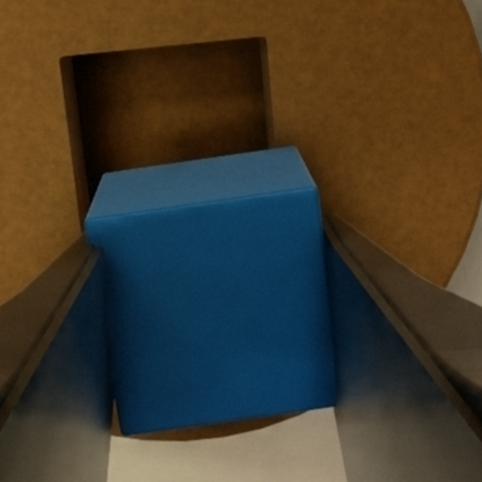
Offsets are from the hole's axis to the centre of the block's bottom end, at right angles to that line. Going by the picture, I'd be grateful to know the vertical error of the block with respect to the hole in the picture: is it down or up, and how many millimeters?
Down, 16 mm
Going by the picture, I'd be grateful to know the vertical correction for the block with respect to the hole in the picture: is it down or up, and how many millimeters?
Up, 16 mm
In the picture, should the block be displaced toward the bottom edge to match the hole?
No
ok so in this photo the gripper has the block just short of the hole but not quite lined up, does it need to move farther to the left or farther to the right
farther to the left
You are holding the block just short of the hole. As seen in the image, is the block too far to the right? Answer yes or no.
Yes
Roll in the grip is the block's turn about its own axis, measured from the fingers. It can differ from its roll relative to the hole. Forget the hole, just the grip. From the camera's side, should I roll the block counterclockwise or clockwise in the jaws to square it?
clockwise
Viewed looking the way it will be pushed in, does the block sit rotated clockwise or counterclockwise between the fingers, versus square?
counterclockwise
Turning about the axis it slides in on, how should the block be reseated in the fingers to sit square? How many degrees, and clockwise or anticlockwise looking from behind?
6 degrees clockwise
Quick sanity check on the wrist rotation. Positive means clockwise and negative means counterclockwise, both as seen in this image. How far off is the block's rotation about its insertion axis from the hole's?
-3°
